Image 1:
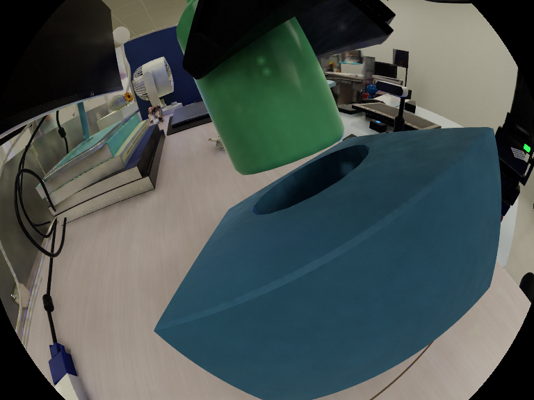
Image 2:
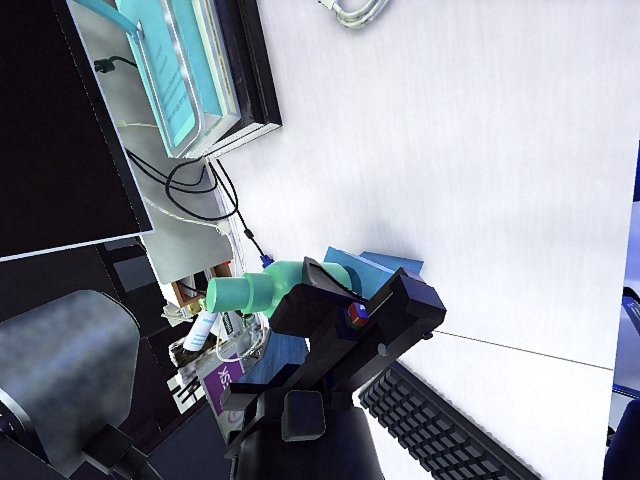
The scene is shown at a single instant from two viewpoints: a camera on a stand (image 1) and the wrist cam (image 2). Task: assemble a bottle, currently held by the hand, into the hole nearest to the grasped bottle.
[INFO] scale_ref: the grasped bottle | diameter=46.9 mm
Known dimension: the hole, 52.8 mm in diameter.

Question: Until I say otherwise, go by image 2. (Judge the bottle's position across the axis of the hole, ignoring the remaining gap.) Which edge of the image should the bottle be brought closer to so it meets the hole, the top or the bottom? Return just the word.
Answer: bottom
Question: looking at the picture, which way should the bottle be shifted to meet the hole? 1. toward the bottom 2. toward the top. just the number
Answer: 1
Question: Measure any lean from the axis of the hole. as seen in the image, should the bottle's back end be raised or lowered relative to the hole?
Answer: it should be raised.
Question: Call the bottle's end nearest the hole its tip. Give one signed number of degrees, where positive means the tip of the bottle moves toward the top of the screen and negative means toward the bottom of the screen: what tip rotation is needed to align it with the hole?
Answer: -9
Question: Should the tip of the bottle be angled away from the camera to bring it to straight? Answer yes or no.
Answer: no
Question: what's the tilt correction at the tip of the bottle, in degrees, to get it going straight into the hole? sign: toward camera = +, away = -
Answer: +7°
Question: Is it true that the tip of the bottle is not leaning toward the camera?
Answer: Yes
